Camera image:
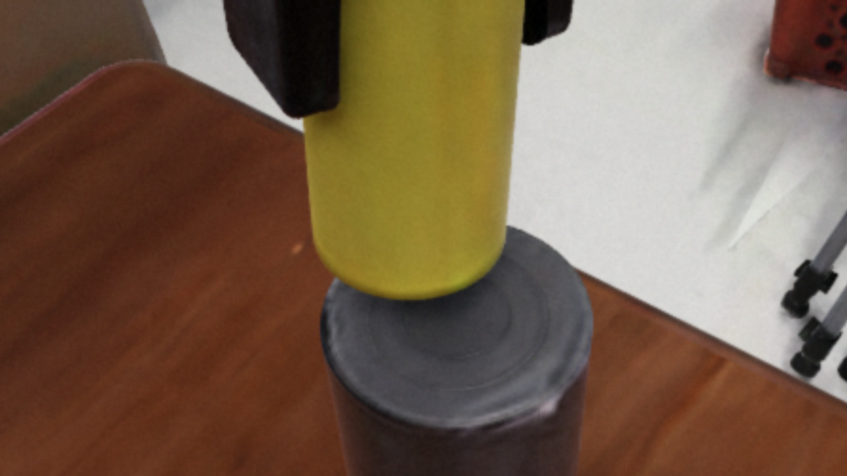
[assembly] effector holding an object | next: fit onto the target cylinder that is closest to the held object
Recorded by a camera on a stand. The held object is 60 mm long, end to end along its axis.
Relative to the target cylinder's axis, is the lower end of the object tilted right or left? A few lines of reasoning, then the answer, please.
Lower end at (409, 233)
30 mm back along its center line: (409, 69)
If it were straight, that would be at (395, 77)
The difference has a component of 13.6 px right
At about 7.45 px/mm, that's 13.6 / 7.45 = 1.8 mm
Its top leans asin(1.8 / 30) = 3° that way, so its lower end points left
So: Left
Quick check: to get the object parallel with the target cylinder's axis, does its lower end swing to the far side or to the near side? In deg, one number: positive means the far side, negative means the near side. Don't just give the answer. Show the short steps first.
If it were straight, the object would be seen about 44° from end-on
It's seen about 47° from end-on
Its top leans 47 - 44 = 3° to the far side, so its lower end points to the near side
So: 3
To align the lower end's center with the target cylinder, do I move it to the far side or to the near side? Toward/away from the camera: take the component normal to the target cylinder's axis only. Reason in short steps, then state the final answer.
Lower end at (409, 233), target cylinder at (455, 313)
Gap along the axis ≈ 12.1 mm
Pushed straight on, it lands at (413, 285)
Its miss has a component of 31.2 px to the far side
Scale that way ≈ 4.76 px/mm
Offset = 31.2 / 4.76 = 6.6 mm
So: Near side
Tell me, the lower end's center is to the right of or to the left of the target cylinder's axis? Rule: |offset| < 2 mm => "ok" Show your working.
Lower end at (409, 233), target cylinder at (455, 313)
Gap along the axis ≈ 12.1 mm
Pushed straight on, it lands at (413, 285)
Its miss has a component of 39.6 px left
Scale that way ≈ 6.26 px/mm
Offset = 39.6 / 6.26 = 6.3 mm
So: Left
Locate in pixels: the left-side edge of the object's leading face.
(313, 235)
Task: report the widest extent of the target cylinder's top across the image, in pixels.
273 px
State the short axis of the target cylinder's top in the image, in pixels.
210 px
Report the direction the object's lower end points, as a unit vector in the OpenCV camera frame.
[-0.01, 0.71, 0.70]
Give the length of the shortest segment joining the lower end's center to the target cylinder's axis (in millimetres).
9.1 mm
